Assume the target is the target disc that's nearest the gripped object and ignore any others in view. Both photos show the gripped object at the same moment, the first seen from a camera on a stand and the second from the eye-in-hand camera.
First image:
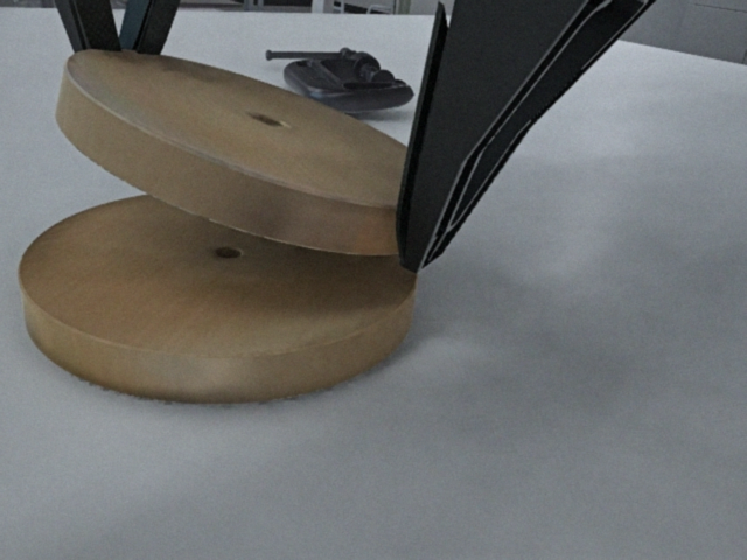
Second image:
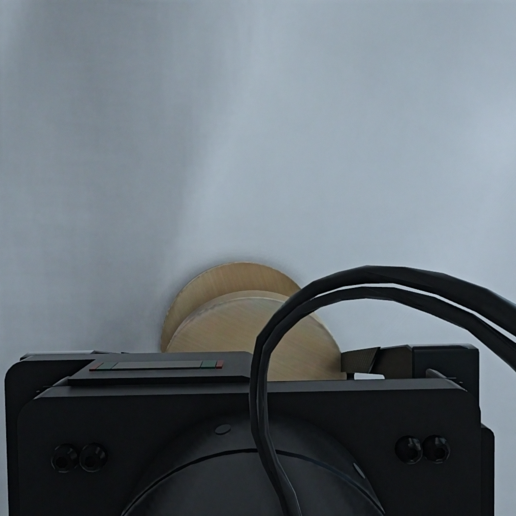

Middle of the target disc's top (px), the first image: (229, 251)
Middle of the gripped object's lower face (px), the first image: (258, 164)
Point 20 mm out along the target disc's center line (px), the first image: (229, 171)
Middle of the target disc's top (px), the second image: (243, 342)
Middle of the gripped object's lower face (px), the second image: (253, 374)
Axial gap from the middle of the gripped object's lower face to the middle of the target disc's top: 18.8 mm
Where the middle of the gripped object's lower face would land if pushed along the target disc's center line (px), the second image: (246, 363)
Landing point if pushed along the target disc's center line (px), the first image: (256, 236)
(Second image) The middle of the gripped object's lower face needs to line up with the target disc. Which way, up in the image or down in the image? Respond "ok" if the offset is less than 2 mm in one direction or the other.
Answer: Up
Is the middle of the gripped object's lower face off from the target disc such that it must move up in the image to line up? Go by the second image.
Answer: Yes
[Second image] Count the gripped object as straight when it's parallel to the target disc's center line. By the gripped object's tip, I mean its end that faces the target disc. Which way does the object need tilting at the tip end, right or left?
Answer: Left
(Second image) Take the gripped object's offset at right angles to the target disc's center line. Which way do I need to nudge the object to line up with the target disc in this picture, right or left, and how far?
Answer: Left, 1.2 mm
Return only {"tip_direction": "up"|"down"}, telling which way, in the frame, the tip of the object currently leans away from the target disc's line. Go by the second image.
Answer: {"tip_direction": "up"}
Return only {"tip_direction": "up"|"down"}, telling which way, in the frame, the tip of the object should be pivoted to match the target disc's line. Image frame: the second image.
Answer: {"tip_direction": "down"}
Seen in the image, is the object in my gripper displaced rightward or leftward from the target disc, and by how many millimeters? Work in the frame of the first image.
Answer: Rightward, 6.6 mm
